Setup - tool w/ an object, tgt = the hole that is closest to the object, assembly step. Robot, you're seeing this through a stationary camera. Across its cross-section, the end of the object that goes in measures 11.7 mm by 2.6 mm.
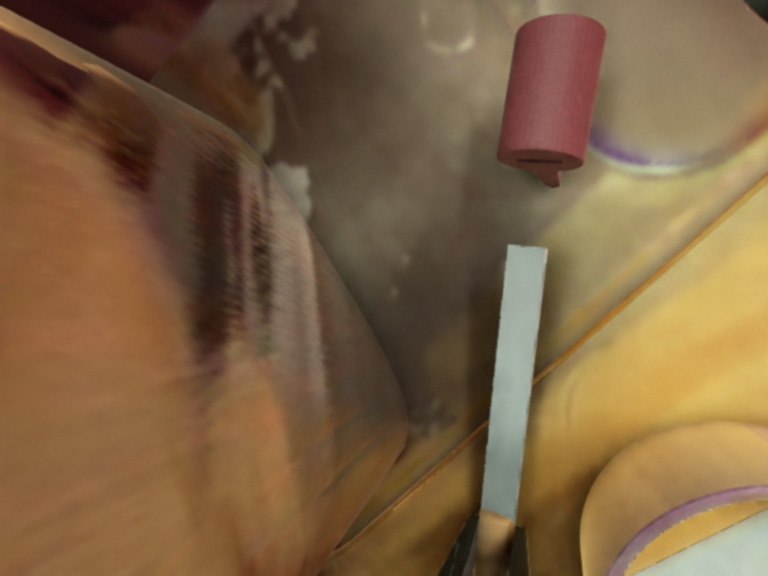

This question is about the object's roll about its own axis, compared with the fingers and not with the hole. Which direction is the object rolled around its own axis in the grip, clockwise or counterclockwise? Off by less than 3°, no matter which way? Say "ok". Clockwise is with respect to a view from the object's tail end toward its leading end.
counterclockwise
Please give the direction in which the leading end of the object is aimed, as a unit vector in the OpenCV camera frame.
[0.06, -0.98, -0.19]
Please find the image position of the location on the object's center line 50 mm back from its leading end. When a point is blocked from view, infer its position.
(509, 402)
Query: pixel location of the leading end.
(527, 245)
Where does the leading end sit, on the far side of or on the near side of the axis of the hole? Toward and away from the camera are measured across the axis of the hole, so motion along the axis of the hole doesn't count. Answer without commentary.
far side
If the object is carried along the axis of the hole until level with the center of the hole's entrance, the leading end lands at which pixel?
(541, 163)
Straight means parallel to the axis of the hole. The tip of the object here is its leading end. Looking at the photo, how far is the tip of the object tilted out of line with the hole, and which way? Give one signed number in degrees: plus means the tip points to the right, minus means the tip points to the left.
-2.9°
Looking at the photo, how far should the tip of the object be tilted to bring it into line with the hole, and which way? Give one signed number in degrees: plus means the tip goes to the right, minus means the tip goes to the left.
2.9°
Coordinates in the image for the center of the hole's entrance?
(538, 161)
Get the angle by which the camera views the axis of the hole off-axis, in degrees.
75.5°
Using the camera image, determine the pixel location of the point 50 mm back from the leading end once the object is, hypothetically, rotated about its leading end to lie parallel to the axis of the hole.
(500, 408)
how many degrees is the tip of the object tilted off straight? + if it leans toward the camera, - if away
+9.0°
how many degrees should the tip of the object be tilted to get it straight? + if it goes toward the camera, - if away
-9.0°
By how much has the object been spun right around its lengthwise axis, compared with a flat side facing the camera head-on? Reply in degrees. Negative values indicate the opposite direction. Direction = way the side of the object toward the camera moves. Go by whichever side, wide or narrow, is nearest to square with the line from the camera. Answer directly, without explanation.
-11.7
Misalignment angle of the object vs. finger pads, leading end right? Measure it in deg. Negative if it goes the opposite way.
-0.8
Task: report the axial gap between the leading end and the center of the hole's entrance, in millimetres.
24.6 mm
